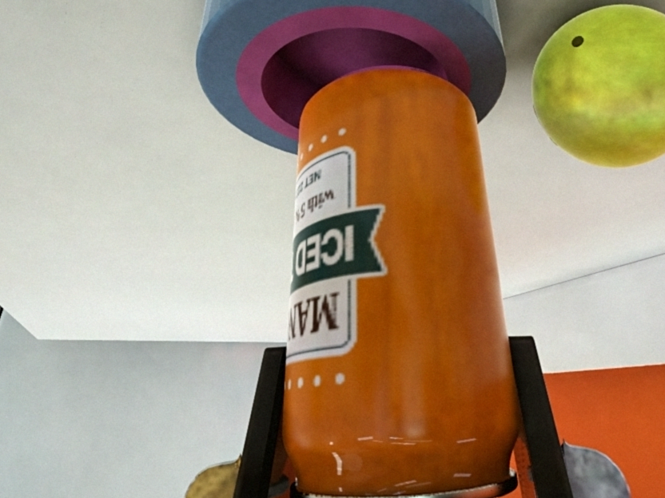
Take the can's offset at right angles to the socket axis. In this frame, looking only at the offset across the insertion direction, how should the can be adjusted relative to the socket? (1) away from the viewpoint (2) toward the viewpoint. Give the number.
2
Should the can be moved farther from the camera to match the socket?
No
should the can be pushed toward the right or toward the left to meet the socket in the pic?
toward the left
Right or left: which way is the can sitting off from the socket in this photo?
right
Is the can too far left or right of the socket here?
right
